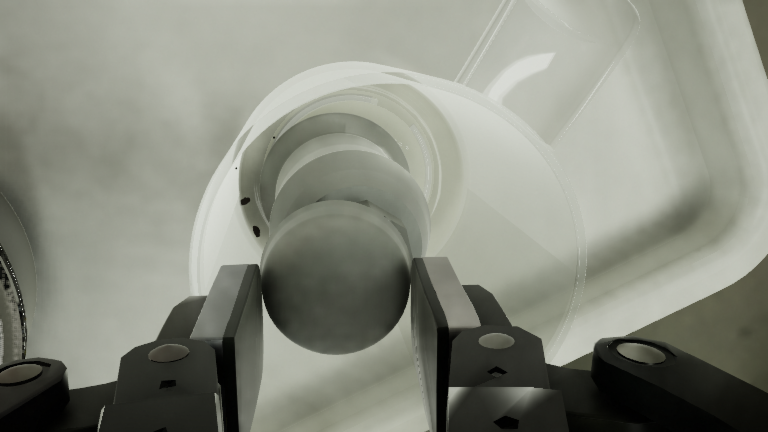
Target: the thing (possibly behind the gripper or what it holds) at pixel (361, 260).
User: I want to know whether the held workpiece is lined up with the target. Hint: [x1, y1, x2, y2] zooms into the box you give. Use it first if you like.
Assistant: [190, 70, 470, 350]
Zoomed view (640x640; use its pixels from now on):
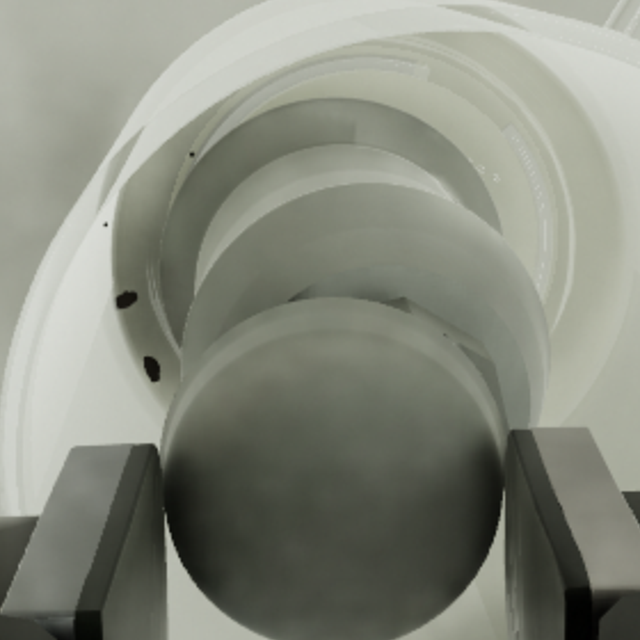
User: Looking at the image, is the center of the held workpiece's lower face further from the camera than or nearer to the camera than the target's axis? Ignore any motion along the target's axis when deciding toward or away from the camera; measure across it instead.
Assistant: nearer
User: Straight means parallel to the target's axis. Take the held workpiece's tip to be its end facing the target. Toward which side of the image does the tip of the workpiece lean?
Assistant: Right
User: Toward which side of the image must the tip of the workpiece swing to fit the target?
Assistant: Left
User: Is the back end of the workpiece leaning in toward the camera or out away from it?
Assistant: toward
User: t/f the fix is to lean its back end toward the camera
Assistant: false
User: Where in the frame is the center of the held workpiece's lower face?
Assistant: (334, 465)
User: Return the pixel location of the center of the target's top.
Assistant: (392, 436)
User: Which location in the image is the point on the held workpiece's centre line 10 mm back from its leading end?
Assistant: (333, 506)
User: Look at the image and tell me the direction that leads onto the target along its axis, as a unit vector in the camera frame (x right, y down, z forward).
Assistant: [-0.14, -0.27, 0.95]
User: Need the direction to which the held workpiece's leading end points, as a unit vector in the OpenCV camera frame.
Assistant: [-0.05, -0.26, 0.96]
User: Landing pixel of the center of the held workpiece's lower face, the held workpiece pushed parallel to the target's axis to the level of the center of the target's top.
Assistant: (318, 403)
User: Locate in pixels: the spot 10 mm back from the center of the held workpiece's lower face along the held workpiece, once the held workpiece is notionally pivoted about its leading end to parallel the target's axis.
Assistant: (344, 507)
